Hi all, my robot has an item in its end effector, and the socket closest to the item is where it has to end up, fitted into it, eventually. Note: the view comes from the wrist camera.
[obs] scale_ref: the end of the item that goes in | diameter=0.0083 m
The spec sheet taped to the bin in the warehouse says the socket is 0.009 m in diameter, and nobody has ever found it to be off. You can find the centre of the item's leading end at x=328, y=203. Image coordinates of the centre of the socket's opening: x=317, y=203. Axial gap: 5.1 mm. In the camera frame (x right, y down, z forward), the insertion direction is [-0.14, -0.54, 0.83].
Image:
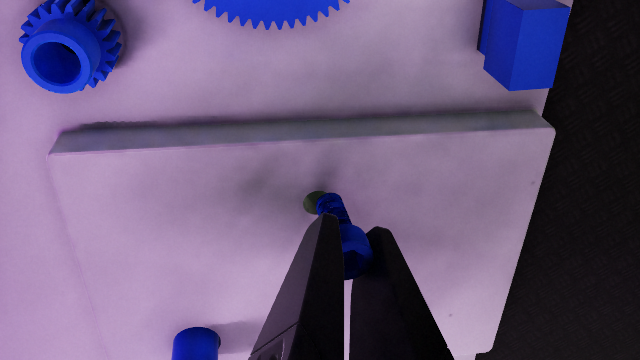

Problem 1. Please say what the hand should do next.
Swing the item's rear end 2° away from the viewer, pivoting on its leading end. Shift the item 3 mm to the left and 3 mm away from the viewer. Then push it straight in.
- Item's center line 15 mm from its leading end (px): x=338, y=232
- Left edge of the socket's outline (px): x=303, y=206
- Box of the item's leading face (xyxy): [315, 191, 342, 214]
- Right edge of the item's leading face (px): x=342, y=199
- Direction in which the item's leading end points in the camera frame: [-0.16, -0.50, 0.85]
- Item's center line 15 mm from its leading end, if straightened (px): x=337, y=234
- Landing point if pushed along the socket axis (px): x=326, y=193
